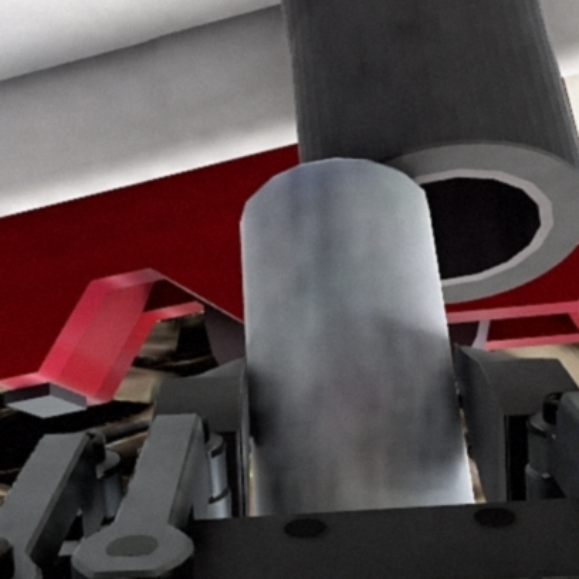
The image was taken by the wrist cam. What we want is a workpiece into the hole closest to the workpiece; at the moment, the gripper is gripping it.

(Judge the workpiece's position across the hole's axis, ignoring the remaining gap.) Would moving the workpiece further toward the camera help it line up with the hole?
No
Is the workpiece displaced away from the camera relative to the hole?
No
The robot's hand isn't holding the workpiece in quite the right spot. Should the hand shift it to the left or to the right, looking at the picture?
It should shift it to the right.
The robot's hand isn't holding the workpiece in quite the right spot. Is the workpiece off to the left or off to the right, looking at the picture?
It's off to the left.
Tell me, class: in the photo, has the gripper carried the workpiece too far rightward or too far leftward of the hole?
It has carried it too far leftward.
